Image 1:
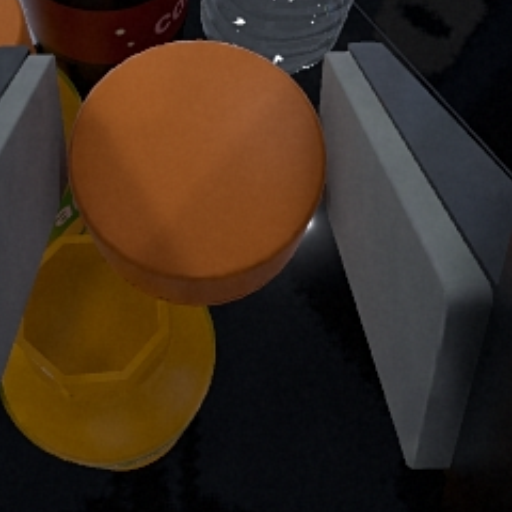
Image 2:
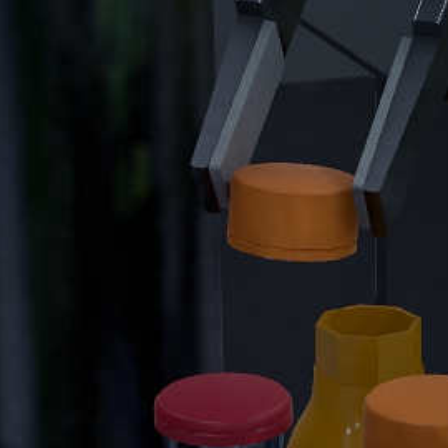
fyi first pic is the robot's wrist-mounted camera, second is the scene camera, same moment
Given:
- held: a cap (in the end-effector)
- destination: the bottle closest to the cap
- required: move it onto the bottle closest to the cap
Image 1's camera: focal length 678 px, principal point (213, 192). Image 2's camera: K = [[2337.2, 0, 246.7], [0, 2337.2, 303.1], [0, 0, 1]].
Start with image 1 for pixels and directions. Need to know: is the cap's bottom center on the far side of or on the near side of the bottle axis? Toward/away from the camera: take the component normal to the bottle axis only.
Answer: far side

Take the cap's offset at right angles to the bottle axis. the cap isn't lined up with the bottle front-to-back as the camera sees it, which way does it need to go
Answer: forward, toward the camera

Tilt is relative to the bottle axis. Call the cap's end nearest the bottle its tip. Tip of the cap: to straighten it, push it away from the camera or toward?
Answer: Toward

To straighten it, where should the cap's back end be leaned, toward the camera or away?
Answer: It should be leaned away from the camera.

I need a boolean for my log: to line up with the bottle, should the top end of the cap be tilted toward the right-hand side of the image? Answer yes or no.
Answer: yes

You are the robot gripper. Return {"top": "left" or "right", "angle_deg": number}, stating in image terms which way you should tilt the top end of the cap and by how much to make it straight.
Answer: {"top": "right", "angle_deg": 4}
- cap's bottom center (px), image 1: (197, 195)
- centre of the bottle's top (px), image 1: (91, 305)
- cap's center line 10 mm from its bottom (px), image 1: (197, 172)
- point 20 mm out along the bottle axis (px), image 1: (80, 272)
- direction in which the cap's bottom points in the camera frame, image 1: [-0.02, 0.32, 0.95]
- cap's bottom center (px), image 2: (291, 246)
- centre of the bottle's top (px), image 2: (368, 321)
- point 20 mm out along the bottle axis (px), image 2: (368, 245)
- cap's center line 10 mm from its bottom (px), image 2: (294, 206)
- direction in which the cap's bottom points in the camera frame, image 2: [-0.06, 0.96, 0.27]
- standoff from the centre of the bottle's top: 21.9 mm
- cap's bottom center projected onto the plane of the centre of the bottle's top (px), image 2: (293, 329)
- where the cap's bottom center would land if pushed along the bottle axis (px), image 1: (190, 243)
